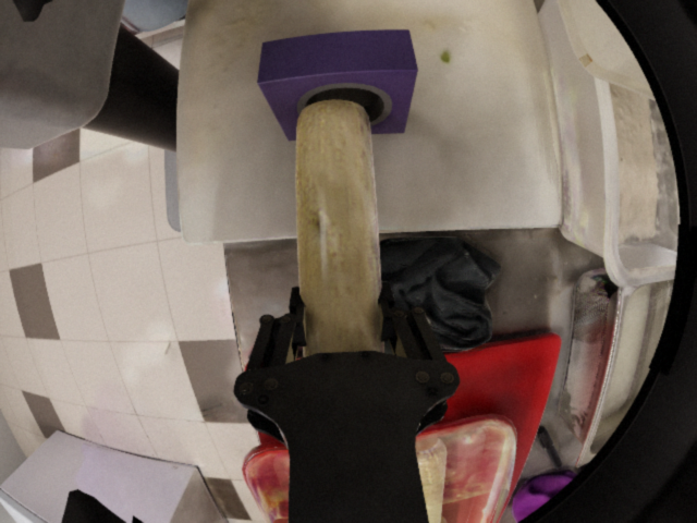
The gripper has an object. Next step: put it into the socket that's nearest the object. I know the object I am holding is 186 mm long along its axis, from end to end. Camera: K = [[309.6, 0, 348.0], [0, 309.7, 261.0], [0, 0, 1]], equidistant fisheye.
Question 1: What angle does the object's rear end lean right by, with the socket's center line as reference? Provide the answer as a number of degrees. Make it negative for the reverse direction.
0

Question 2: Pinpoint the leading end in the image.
(333, 112)

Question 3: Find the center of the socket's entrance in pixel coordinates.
(344, 109)

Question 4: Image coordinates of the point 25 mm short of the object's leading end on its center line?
(334, 145)

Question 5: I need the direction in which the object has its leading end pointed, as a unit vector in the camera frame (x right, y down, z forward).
[-0.05, -0.99, 0.09]

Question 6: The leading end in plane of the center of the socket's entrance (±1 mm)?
yes

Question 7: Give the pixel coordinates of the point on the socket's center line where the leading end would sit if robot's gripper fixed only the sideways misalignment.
(344, 109)

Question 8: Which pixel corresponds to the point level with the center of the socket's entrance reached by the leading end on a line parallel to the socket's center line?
(333, 111)
